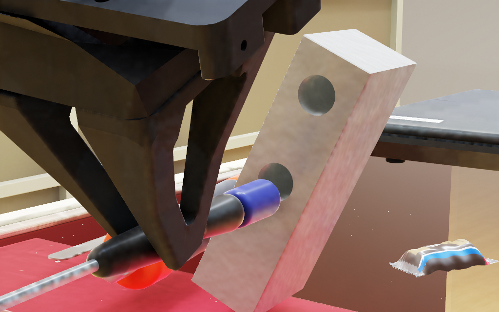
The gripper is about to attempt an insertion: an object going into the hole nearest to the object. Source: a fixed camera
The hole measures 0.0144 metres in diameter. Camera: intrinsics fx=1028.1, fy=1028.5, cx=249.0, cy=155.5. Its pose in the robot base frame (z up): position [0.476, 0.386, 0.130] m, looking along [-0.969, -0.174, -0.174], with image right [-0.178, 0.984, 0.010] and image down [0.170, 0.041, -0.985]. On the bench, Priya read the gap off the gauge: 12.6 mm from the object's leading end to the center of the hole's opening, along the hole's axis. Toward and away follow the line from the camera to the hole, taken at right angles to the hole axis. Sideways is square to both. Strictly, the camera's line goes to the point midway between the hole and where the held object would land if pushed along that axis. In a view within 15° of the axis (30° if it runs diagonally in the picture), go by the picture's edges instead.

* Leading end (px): (265, 197)
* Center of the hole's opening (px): (275, 182)
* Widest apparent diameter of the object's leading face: 38 px
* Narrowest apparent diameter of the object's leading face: 32 px
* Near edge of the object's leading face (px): (280, 191)
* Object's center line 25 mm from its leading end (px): (230, 211)
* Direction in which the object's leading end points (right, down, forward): [0.48, -0.15, 0.86]
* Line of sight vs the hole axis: 28 degrees
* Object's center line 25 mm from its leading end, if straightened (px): (231, 210)
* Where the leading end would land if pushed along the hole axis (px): (281, 190)

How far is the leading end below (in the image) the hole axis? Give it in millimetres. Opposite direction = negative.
3.6

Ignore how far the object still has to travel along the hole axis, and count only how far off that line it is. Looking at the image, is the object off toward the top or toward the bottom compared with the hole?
It's off toward the bottom of the image.

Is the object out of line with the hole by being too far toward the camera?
Yes

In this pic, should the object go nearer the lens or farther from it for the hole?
Farther

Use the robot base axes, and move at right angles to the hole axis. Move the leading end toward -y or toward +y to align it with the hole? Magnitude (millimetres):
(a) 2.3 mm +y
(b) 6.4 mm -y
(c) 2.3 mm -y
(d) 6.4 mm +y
c

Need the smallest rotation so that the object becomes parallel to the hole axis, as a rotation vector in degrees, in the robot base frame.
[0, 0, 1]

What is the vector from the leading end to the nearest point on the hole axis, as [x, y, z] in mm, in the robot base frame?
[-0.7, -2.3, 2.9]

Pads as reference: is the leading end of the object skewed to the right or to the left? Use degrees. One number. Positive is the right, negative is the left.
-1

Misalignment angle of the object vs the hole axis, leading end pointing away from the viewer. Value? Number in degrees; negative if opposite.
-1

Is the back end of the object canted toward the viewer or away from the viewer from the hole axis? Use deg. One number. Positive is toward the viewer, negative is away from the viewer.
-1
